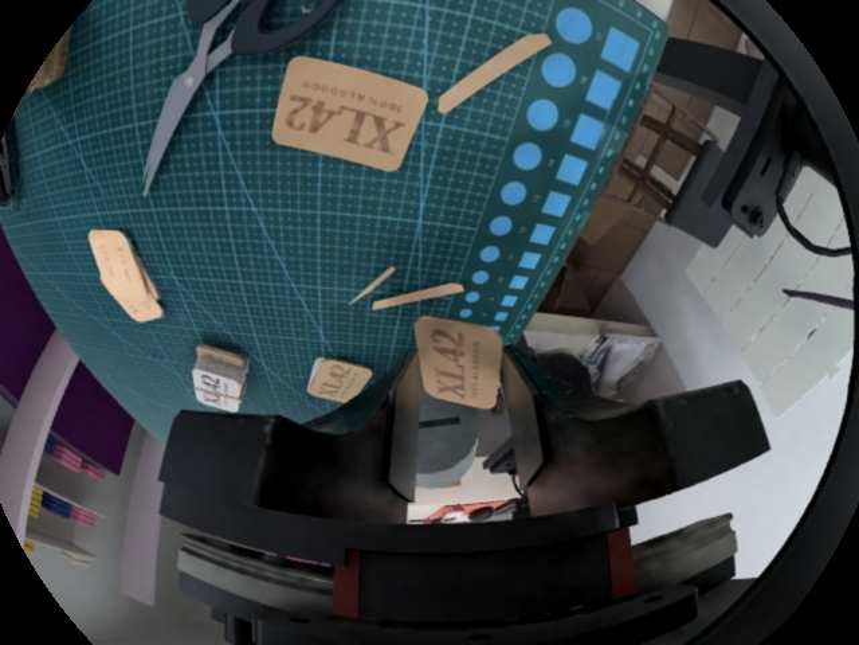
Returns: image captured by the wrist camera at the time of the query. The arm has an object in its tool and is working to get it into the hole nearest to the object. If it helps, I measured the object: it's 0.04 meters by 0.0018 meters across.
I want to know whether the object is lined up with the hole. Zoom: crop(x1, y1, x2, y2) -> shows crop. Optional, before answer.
crop(330, 260, 580, 510)
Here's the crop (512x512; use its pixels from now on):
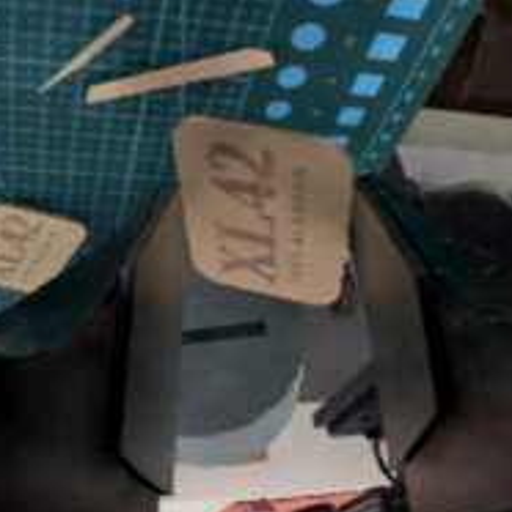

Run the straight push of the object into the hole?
Not yet. Swing the object's back end 6.6° towards the camera, pivoting on its leading end. Turn it 24.7° counterclockwise, as seen from its back end. Move the object 20.7 mm left and 4.1 mm away from the camera. Then guide it straight in.

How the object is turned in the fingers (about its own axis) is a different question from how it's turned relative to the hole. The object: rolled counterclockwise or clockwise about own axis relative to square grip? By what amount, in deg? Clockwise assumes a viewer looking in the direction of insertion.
clockwise, 19.3°

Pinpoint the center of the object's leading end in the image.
(265, 291)

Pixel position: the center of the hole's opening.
(198, 335)

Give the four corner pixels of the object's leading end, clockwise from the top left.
(207, 274), (327, 301), (325, 307), (205, 279)

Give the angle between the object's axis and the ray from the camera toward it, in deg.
33.9°

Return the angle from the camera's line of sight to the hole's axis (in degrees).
24.0°

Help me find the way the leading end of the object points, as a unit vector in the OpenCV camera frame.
[0.09, 0.74, 0.66]

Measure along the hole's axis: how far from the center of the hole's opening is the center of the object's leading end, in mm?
34.8 mm

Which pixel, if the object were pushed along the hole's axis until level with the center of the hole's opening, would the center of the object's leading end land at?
(265, 340)

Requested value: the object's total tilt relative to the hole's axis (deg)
6.6°
